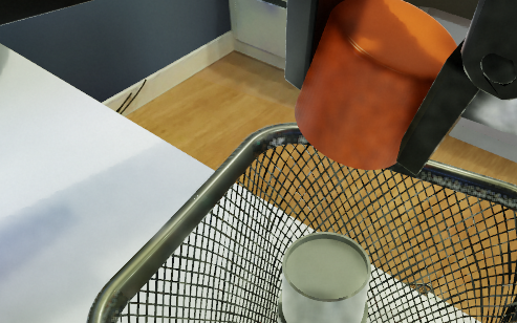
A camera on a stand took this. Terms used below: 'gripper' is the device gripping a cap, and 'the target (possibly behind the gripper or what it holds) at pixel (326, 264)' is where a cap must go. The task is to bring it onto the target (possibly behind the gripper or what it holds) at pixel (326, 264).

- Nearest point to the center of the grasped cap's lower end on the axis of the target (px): (336, 150)
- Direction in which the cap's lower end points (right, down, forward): [-0.30, 0.60, 0.75]

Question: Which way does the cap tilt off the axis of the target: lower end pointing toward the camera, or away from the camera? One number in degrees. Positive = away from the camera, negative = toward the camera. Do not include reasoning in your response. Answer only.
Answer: 7

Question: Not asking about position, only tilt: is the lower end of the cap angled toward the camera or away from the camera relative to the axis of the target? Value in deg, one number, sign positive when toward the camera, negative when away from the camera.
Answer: -7
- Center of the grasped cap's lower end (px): (351, 124)
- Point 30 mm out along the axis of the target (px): (334, 180)
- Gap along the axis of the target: 38.5 mm

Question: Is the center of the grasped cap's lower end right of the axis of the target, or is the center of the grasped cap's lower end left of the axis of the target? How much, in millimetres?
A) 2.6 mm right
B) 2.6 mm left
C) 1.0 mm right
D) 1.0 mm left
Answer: A

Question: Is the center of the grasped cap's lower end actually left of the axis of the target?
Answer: No
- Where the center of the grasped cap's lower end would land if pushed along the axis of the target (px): (339, 237)

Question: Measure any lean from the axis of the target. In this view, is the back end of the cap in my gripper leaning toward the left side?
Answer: No

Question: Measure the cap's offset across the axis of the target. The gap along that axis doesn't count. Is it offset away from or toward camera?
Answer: Away

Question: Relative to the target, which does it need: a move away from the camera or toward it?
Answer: toward
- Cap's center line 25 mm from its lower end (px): (398, 32)
